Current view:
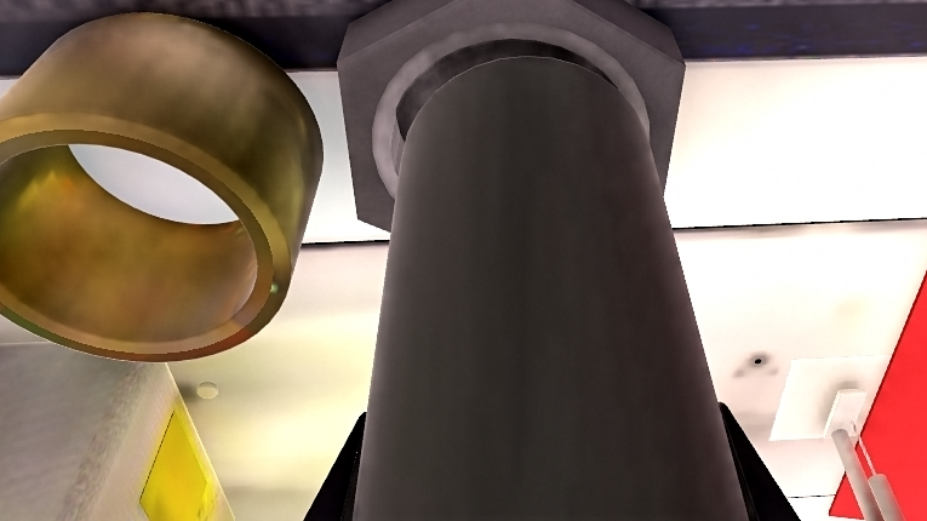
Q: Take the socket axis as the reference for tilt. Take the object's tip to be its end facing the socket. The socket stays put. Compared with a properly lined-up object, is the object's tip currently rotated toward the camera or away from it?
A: The tip is rotated 5° away from the camera.
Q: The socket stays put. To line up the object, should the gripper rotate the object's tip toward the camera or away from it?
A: Rotate the tip 5° toward the camera.
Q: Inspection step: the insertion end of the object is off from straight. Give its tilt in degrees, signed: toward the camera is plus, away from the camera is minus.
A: -5°
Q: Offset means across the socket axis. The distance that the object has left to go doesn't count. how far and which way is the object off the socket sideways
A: 3.4 mm right
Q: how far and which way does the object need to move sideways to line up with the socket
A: 3.4 mm left
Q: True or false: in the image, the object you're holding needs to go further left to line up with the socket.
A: True
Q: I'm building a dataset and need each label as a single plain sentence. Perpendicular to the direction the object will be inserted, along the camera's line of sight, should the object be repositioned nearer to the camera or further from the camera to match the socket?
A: It should be repositioned nearer to the camera.
